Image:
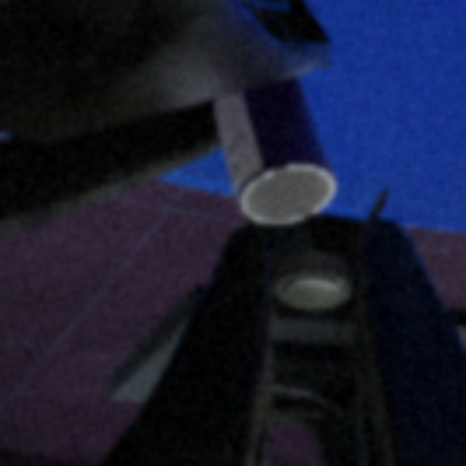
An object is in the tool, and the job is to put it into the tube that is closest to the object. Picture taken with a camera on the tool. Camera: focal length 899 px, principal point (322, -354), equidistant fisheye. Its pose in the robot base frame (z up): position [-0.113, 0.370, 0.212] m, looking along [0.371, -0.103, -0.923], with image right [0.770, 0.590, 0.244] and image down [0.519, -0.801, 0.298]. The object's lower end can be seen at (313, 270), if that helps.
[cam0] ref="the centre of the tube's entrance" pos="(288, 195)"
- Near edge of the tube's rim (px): (281, 170)
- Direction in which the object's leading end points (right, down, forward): [0.01, -0.27, 0.96]
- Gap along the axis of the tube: 13 mm
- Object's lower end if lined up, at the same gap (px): (313, 277)
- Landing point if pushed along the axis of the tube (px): (288, 188)
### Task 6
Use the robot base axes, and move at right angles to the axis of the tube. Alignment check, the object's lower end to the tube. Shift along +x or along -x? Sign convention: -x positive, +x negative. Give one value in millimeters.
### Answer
-1
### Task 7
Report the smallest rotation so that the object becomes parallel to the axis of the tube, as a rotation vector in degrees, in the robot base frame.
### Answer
[-7, 13, 0]
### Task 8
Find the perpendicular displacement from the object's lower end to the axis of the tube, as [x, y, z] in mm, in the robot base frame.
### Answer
[0.9, -1.2, 0.0]
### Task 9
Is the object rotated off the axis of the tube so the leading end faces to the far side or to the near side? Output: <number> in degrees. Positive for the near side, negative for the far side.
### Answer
-4
